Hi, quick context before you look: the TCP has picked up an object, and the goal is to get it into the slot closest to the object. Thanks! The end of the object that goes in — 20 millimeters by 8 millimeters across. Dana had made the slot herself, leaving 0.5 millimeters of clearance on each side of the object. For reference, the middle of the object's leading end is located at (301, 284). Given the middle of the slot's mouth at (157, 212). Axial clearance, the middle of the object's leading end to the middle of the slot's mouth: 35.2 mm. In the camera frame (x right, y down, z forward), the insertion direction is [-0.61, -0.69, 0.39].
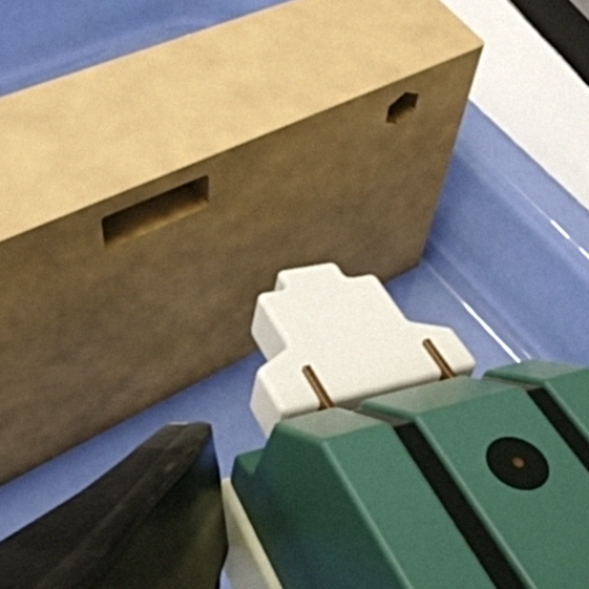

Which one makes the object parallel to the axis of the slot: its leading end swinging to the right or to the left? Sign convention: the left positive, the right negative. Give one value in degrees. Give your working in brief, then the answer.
Leading end at (301, 284)
50 mm back along its center line: (470, 544)
If it were straight, that would be at (509, 541)
The difference has a component of 34.9 px to the left
At about 7.71 px/mm, that's 34.9 / 7.71 = 4.5 mm
Its back end leans asin(4.5 / 50) = 5° that way, so its leading end points to the right
So: +5
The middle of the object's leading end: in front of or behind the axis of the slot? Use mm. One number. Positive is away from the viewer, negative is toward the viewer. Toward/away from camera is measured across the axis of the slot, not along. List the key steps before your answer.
Leading end at (301, 284), slot at (157, 212)
Gap along the axis ≈ 35.2 mm
Pushed straight in, it lands at (184, 140)
Its miss has a component of 41.3 px toward the viewer
Scale that way ≈ 3.45 px/mm
Offset = 41.3 / 3.45 = 12.0 mm
So: -12.0
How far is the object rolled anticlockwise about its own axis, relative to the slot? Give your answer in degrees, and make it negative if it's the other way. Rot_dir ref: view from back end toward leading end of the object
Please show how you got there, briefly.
Across its leading end, its midline runs from (272, 289) to (329, 279)
Matched to the slot, that would run from (272, 294) to (330, 275)
So it's rolled about 12° clockwise
So: -12
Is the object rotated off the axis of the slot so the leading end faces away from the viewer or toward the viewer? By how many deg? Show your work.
If it were straight, the object would be seen about 63° from end-on
It's seen about 51° from end-on
Its back end leans 63 - 51 = 12° toward the viewer, so its leading end points away from the viewer
So: Away, 12°
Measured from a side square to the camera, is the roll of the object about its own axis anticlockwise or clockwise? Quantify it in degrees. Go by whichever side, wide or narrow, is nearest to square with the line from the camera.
Clockwise, 34°
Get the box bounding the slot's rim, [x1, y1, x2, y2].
[100, 173, 208, 250]
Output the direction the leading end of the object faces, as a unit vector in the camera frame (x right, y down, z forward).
[-0.48, -0.65, 0.59]
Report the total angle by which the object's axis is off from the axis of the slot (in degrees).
14°
